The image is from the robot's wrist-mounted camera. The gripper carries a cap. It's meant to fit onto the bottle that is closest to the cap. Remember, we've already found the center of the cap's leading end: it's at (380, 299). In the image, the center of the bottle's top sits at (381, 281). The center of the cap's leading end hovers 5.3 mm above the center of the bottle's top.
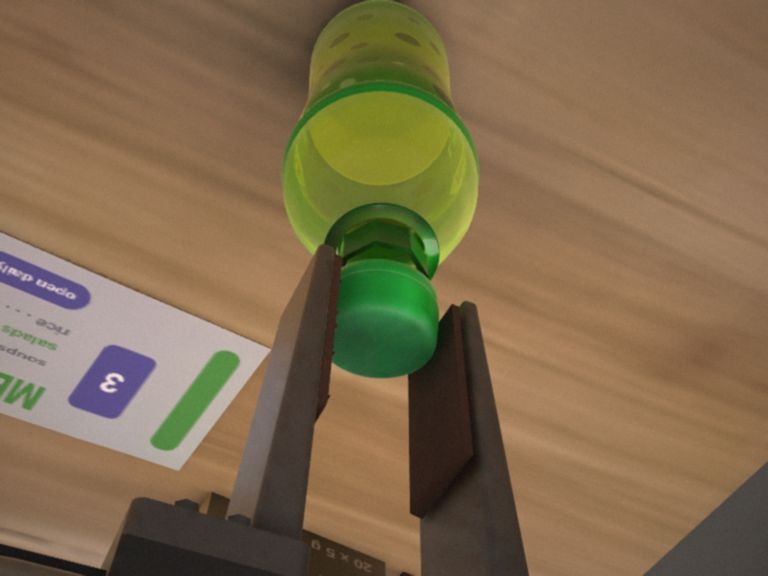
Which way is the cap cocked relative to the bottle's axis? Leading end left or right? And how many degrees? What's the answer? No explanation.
4.5° right
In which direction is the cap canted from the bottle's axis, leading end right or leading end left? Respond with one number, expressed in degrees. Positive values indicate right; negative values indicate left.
4.5
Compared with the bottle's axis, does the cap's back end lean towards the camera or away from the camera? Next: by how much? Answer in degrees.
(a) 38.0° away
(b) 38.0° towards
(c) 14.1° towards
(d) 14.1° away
d
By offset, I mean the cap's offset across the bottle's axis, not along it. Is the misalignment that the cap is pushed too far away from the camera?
Yes
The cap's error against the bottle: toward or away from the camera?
Away
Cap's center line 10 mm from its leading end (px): (377, 328)
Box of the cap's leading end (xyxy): [324, 258, 437, 335]
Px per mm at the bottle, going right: 3.8
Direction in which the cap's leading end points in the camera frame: [0.07, -0.72, 0.69]
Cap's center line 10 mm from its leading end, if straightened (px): (380, 321)
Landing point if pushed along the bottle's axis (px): (380, 288)
